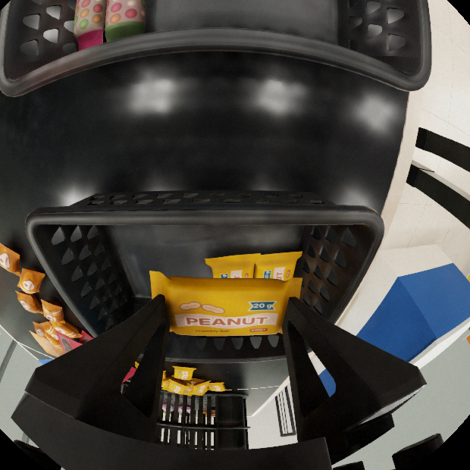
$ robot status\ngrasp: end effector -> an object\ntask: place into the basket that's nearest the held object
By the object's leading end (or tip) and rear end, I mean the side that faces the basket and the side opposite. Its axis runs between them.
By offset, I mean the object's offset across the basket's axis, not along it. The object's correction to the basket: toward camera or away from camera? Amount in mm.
Away from camera, 27.7 mm.
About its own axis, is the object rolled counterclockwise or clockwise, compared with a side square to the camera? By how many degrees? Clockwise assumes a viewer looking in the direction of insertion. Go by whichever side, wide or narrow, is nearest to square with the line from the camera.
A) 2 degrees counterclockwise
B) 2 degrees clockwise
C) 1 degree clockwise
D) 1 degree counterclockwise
B
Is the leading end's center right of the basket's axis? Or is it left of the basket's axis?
Right
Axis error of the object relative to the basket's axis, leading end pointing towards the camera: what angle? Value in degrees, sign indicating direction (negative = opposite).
-10
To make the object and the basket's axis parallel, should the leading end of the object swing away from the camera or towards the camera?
Towards
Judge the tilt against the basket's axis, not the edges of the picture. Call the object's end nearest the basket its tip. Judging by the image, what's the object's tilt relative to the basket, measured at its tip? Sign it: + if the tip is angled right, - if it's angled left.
2°
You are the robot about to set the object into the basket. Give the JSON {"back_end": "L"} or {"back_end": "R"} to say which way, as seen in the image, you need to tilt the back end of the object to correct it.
{"back_end": "R"}
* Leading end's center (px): [226, 301]
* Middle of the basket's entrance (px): [197, 321]
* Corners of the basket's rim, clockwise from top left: [26, 223], [381, 224], [307, 353], [108, 349]
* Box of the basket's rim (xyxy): [26, 223, 381, 353]
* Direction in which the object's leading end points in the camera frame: [-0.01, -0.37, 0.93]
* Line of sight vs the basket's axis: 59 degrees
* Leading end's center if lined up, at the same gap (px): [197, 326]
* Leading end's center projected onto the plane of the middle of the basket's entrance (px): [226, 296]
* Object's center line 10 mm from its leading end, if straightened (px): [227, 317]
